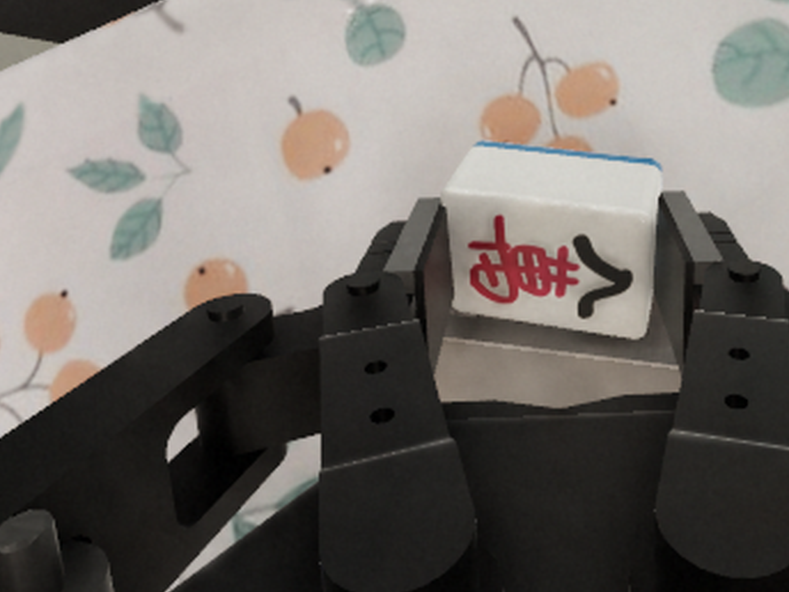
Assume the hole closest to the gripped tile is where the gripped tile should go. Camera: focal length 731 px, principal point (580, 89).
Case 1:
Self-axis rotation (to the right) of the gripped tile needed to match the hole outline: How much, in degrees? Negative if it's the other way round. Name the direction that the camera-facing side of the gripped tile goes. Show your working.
Across its leading end, its midline runs from (467, 281) to (650, 308)
Matched to the hole, that would run from (465, 285) to (650, 303)
So it's rolled about 4° to the left
=> 4
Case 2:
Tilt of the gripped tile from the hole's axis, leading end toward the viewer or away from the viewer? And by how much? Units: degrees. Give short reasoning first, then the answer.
If it were straight, the gripped tile would be seen about 49° from end-on
It's seen about 49° from end-on
Its back end leans 49 - 49 = 0°
=> 0°
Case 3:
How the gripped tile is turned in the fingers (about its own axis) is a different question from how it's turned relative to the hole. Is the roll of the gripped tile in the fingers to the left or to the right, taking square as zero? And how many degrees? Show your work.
Across its leading end, its midline runs from (467, 281) to (650, 308)
Square in the fingers, that would run from (462, 297) to (650, 291)
So it's rolled about 15° to the left
=> Left, 15°
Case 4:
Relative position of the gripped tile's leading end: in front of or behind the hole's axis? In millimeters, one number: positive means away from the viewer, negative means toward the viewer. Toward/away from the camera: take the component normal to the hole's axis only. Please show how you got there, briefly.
Leading end at (556, 294), hole at (555, 290)
Gap along the axis ≈ 1.3 mm
Pushed straight in, it lands at (556, 298)
Its miss has a component of 7.9 px toward the viewer
Scale that way ≈ 2.97 px/mm
Offset = 7.9 / 2.97 = 2.7 mm
=> -2.7
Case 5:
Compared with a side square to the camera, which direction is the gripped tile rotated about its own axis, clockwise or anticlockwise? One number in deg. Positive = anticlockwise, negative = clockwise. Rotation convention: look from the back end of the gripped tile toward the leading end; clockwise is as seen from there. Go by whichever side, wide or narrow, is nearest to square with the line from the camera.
-14
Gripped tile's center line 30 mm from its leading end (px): (554, 182)
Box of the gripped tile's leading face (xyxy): [450, 252, 656, 343]
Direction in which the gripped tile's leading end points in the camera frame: [0.00, 0.90, 0.43]
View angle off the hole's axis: 50°
